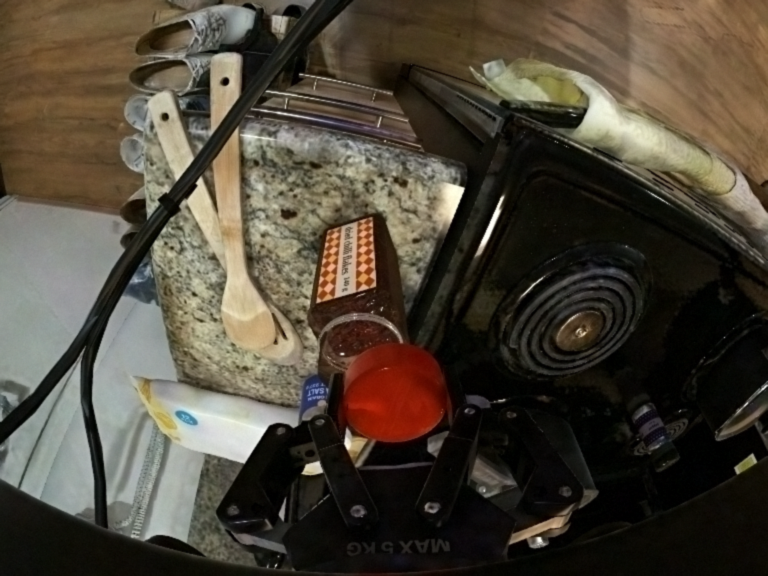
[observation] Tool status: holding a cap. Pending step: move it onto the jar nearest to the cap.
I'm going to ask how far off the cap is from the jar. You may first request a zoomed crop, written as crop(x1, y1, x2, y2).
crop(270, 220, 540, 490)
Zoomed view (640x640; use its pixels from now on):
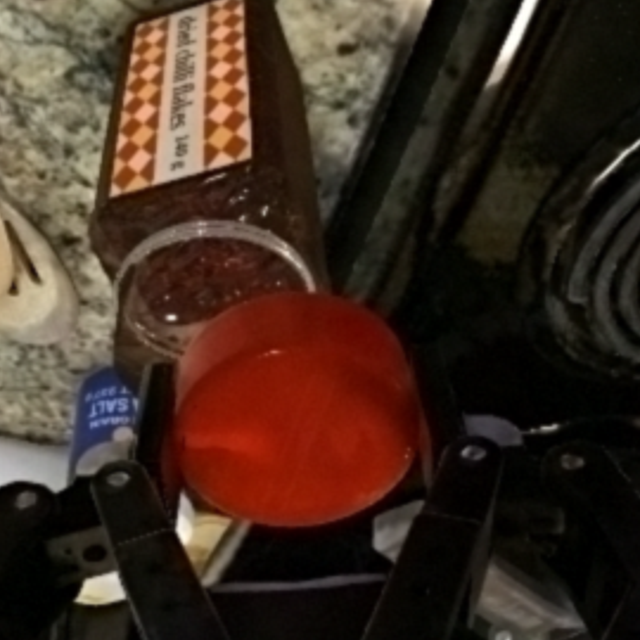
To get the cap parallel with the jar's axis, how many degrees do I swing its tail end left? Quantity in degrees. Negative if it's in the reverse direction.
-1
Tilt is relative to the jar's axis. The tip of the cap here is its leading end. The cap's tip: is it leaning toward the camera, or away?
away
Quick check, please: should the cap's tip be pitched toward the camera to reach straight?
Yes
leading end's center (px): [293, 387]
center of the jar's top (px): [213, 364]
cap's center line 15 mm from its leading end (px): [295, 427]
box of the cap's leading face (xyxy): [177, 290, 407, 471]
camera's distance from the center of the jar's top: 21.4 cm
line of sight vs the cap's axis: 37°
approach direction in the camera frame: [-0.05, -0.62, 0.79]
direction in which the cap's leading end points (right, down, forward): [-0.02, -0.37, 0.93]
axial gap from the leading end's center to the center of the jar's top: 8.2 mm
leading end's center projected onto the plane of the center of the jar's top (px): [291, 361]
